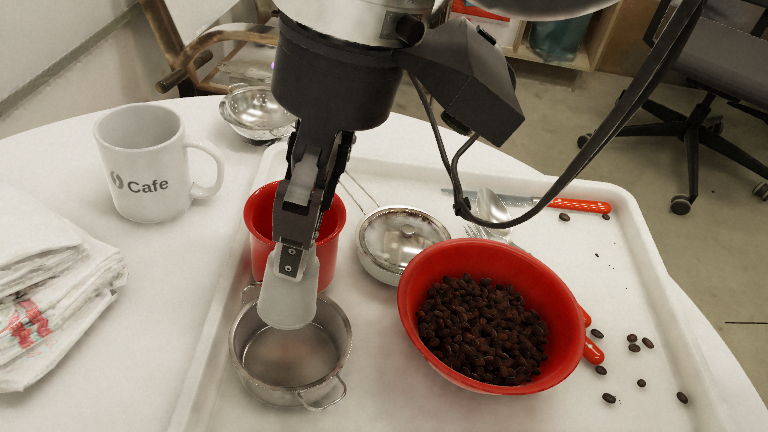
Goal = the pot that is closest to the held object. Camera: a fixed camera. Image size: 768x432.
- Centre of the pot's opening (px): [291, 335]
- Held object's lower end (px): [286, 308]
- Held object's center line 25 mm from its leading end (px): [290, 285]
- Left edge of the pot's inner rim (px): [233, 336]
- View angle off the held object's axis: 45.2 deg
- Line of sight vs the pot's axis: 33.7 deg
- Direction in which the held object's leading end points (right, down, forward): [-0.21, 0.81, 0.55]
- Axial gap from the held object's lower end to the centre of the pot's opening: 17.0 mm
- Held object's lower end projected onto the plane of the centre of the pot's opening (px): [286, 320]
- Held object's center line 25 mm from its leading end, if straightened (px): [286, 288]
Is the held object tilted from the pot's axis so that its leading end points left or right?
Left
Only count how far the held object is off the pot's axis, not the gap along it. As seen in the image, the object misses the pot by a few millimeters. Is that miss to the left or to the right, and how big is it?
To the left, 4.2 mm
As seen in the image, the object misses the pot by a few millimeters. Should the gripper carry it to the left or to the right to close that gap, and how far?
To the right, 4.2 mm
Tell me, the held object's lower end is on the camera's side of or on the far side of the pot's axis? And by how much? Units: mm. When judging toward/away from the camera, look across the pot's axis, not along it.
Far side, 14.1 mm
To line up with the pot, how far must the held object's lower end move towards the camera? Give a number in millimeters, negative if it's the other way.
14.1
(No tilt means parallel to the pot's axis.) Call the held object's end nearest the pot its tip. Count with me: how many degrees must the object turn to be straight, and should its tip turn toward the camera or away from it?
8.5 degrees, away from the camera.
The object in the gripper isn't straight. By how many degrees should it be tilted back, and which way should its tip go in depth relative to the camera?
8.5°, tip away from the camera
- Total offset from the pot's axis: 14.7 mm
